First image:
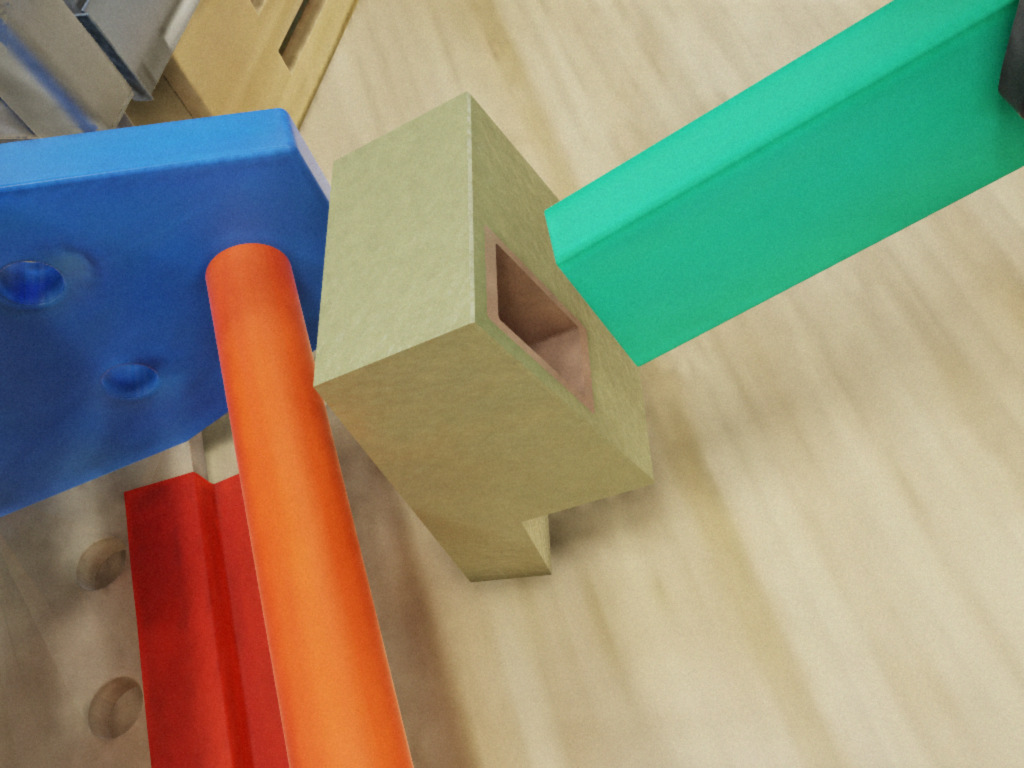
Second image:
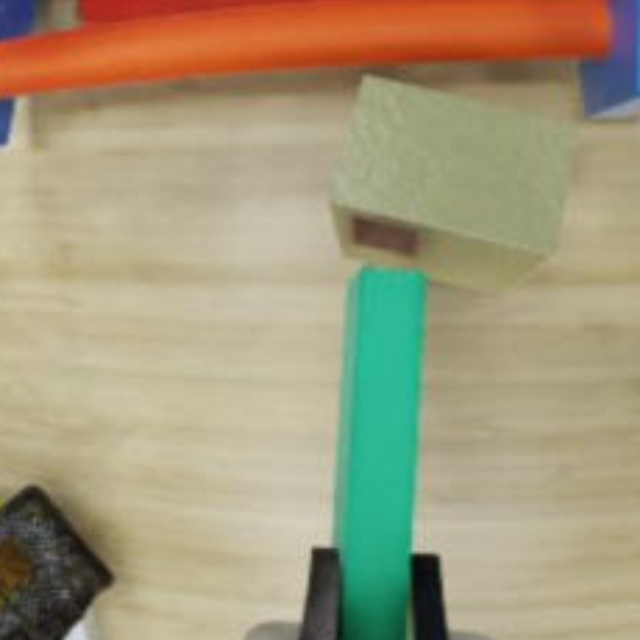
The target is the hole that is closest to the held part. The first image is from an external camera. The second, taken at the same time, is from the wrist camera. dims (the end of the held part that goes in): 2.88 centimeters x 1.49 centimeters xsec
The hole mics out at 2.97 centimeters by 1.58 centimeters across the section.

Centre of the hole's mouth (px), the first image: [542, 323]
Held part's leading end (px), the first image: [591, 291]
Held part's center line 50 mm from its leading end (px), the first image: [870, 136]
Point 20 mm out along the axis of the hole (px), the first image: [646, 283]
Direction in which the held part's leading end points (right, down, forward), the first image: [-0.84, 0.45, 0.31]
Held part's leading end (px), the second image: [383, 278]
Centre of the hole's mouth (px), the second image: [383, 237]
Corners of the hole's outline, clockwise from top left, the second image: [351, 214], [418, 231], [411, 256], [355, 242]
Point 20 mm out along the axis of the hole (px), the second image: [364, 314]
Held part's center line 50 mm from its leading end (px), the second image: [371, 481]
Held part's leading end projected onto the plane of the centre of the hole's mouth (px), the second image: [393, 239]
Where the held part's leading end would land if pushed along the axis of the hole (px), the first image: [540, 311]
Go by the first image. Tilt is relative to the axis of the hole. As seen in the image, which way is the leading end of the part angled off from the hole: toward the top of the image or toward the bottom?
bottom
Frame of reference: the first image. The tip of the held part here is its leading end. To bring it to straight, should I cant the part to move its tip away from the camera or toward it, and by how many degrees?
Tip away from the camera, 7.3°
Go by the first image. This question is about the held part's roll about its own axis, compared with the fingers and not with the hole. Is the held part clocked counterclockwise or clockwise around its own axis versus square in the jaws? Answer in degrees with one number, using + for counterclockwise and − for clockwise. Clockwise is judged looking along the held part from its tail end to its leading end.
-8.0
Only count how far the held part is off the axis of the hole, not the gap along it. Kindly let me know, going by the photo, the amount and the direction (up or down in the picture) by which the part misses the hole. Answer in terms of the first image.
Up, 2.1 mm
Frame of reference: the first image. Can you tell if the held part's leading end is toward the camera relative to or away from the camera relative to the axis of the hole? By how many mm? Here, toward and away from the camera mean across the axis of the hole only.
Away, 1.1 mm
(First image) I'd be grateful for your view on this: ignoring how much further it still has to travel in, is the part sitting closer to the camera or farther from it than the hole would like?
farther
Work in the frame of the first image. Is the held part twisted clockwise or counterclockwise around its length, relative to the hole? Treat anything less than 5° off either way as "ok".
Clockwise
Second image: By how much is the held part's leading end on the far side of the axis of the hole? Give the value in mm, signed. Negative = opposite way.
-0.5
